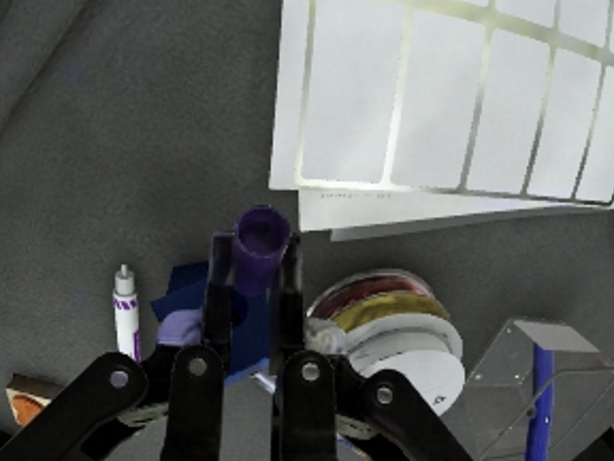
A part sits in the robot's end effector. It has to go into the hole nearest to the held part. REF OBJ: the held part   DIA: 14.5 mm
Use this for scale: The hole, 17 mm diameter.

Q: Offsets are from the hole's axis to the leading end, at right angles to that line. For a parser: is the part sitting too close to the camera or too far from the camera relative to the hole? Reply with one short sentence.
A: It is too far from the camera.
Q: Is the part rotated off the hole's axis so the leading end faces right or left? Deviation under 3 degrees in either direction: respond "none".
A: none
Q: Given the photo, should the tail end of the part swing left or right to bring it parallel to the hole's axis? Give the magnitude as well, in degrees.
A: Right, 1 degree
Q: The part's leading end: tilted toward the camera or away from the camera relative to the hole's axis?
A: Away
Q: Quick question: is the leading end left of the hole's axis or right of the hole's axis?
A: Right
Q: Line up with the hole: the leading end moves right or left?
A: Left
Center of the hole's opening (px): [227, 307]
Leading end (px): [251, 276]
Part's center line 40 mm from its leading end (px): [260, 237]
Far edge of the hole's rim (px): [232, 289]
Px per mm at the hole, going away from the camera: 2.3
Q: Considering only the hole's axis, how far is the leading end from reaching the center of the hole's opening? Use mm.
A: Hard to tell from this far: about 24 to 42 mm. A closer look would settle it.
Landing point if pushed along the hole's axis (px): [243, 301]
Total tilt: 8 degrees
